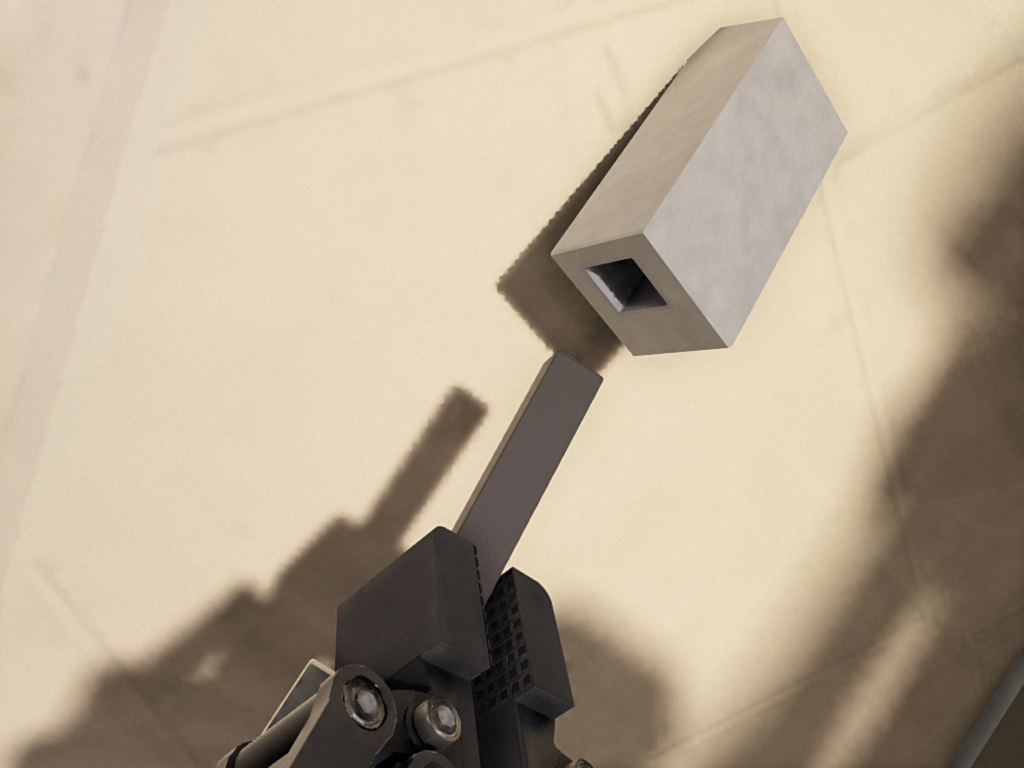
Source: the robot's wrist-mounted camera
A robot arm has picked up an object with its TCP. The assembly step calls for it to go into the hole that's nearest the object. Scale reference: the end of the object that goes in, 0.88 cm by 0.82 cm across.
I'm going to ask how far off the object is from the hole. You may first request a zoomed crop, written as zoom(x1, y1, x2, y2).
zoom(430, 200, 800, 570)
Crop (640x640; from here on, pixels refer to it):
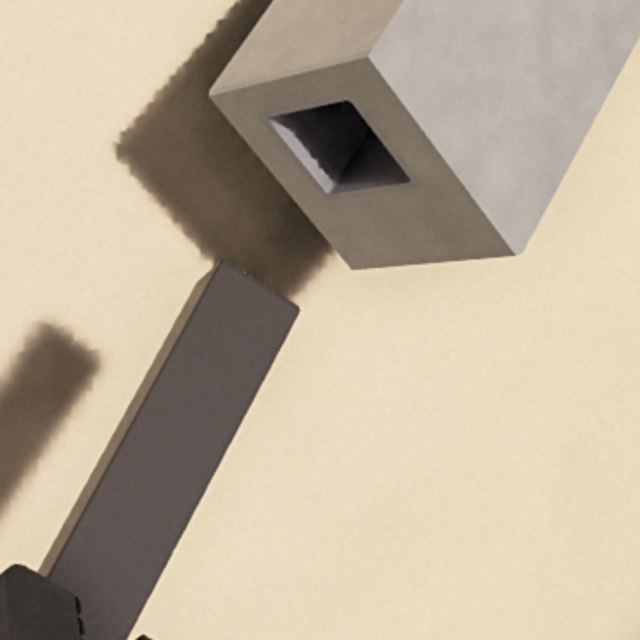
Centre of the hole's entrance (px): (338, 149)
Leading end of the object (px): (249, 292)
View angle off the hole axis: 55°
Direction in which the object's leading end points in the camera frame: [0.49, -0.84, 0.24]
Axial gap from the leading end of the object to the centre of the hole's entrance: 17 mm
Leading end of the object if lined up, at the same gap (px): (246, 291)
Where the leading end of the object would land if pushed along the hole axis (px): (340, 149)

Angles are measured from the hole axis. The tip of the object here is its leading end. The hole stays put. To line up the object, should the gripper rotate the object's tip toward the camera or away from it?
Rotate the tip 11° away from the camera.

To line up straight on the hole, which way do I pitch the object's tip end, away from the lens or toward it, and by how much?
Away from the lens, 11°

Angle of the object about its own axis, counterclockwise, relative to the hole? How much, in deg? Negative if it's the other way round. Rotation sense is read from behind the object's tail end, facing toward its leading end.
+26
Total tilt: 12°
